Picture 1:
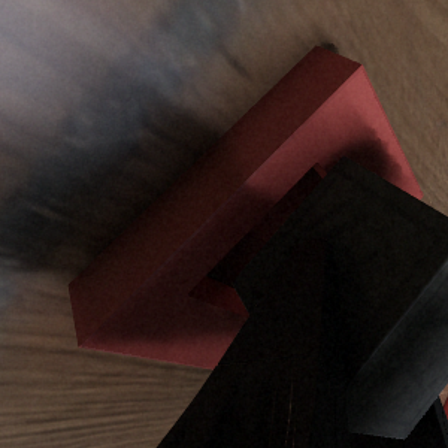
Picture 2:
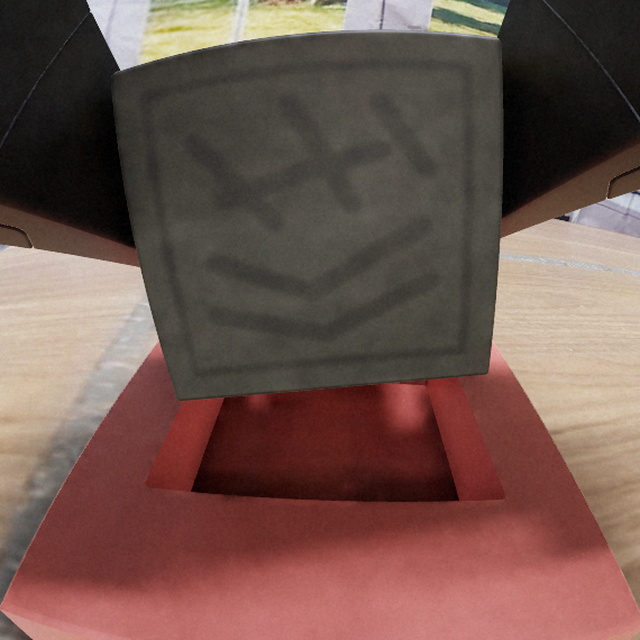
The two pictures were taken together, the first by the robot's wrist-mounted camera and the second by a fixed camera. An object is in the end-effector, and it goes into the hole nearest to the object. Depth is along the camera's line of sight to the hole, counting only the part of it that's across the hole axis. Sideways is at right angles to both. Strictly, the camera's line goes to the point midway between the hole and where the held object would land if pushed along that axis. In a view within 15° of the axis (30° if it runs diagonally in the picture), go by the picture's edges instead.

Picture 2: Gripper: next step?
Tilt the object's tail end 7° right, pivoting on its leading end. Roll it 2° clockwise, as seen from its tail end. Move the object 11.3 mm closer to the camera. Then push it straight in.
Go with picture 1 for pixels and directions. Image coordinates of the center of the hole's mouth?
[295, 256]
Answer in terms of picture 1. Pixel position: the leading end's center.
[328, 248]
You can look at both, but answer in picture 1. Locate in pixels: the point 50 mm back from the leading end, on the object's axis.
[428, 345]
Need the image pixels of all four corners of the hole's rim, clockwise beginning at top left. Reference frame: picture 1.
[317, 161], [372, 229], [279, 329], [186, 295]
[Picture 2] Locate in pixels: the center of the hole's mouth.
[328, 385]
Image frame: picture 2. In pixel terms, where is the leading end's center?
[329, 320]
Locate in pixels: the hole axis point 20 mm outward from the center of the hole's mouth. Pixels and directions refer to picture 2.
[333, 293]
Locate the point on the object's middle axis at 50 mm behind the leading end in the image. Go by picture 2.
[309, 80]
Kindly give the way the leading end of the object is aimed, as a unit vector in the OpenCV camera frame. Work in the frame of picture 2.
[0.05, 0.85, 0.53]
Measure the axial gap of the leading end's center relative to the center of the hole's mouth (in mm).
9.3 mm
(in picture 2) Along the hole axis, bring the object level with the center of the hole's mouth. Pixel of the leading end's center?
[327, 358]
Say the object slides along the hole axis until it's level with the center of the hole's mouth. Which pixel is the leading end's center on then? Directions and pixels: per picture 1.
[315, 234]
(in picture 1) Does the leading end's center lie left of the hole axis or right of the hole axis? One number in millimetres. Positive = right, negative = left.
11.2
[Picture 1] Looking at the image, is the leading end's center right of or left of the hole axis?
right
